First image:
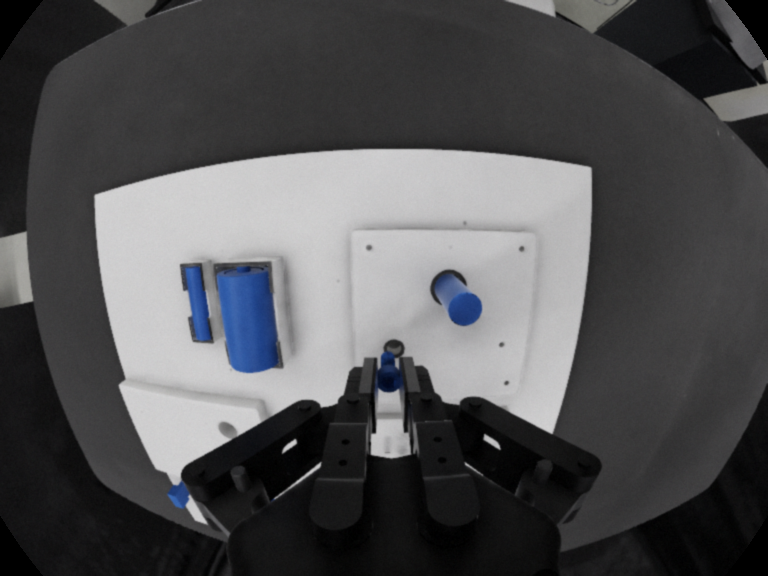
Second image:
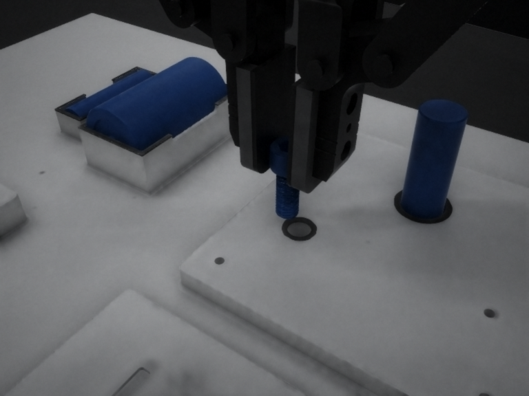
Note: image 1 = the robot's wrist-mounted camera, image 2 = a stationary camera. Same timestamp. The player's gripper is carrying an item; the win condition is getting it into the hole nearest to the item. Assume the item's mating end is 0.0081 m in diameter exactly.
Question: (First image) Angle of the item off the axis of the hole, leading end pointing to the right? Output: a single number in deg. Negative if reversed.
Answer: -1

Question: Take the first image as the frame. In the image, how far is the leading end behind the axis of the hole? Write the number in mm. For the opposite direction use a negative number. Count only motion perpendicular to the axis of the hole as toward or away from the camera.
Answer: 2.1

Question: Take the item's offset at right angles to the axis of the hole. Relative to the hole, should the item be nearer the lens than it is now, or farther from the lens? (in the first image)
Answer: Nearer

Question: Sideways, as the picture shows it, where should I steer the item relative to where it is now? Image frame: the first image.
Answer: Further right

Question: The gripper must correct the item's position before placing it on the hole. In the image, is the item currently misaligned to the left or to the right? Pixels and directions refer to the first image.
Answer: To the left
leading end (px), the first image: [387, 357]
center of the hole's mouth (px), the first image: [394, 348]
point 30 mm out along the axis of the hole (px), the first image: [395, 372]
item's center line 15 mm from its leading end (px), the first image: [388, 369]
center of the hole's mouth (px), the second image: [299, 228]
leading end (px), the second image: [287, 212]
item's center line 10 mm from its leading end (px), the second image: [287, 190]
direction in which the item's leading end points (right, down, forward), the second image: [0.01, 0.76, 0.65]
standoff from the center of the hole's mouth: 7.4 mm
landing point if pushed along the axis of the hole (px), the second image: [286, 227]
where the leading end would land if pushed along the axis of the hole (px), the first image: [387, 352]
